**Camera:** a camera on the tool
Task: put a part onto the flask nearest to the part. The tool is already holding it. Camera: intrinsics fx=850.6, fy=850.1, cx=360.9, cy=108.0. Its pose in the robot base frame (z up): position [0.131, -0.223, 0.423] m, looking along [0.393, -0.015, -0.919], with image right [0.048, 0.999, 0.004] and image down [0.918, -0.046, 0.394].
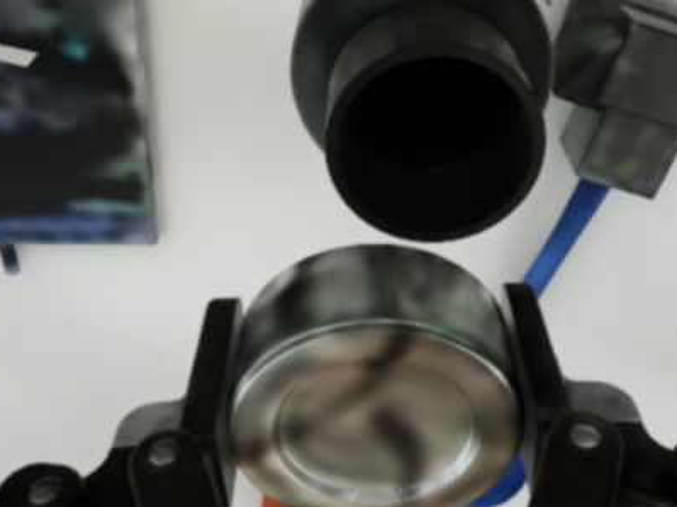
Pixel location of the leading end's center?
(373, 349)
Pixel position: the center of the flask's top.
(435, 148)
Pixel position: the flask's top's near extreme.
(427, 42)
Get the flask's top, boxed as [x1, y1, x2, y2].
[325, 43, 546, 243]
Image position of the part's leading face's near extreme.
(359, 241)
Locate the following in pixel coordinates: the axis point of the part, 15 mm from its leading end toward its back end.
(375, 404)
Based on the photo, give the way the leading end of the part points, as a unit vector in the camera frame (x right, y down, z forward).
[-0.01, -0.48, 0.88]
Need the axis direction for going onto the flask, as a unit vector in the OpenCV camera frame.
[0.00, -0.39, 0.92]
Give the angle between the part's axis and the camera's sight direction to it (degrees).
45
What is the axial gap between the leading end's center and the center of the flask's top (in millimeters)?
23.8
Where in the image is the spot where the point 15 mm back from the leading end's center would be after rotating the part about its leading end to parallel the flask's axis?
(374, 399)
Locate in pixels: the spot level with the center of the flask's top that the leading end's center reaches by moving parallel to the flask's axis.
(371, 283)
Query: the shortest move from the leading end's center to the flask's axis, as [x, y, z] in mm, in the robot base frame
[-35.1, 15.6, 0.0]
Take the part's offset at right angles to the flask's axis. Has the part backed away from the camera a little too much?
Yes
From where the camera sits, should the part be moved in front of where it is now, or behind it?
in front
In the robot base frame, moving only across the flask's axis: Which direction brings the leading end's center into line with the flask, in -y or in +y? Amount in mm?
15.6 mm +y
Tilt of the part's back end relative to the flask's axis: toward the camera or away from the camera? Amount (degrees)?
6° away
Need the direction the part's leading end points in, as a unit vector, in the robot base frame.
[-0.10, 0.00, -1.00]
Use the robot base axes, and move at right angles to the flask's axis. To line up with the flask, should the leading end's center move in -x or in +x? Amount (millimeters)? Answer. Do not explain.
35.1 mm -x
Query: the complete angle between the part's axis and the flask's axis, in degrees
6
